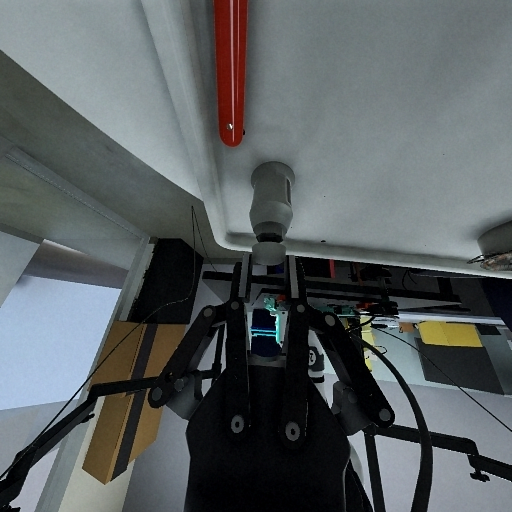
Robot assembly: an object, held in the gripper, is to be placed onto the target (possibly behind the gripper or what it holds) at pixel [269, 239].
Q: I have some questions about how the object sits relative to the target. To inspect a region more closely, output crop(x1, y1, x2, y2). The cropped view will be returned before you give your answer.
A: crop(240, 200, 340, 300)
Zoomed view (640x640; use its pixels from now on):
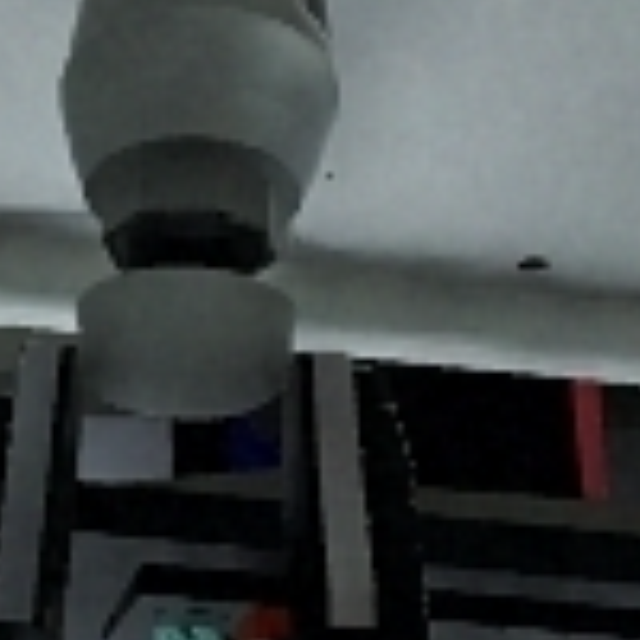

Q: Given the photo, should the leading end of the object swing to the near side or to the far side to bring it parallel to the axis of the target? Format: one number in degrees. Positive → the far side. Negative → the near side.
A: 0
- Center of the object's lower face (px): [185, 317]
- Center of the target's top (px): [189, 250]
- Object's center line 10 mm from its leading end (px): [183, 387]
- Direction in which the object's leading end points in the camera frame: [0.06, -0.92, 0.38]
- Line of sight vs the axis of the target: 61 degrees
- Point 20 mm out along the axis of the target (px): [182, 389]
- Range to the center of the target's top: 14.1 cm
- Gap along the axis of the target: 8.5 mm
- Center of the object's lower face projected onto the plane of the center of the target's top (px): [188, 261]
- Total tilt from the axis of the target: 1 degree
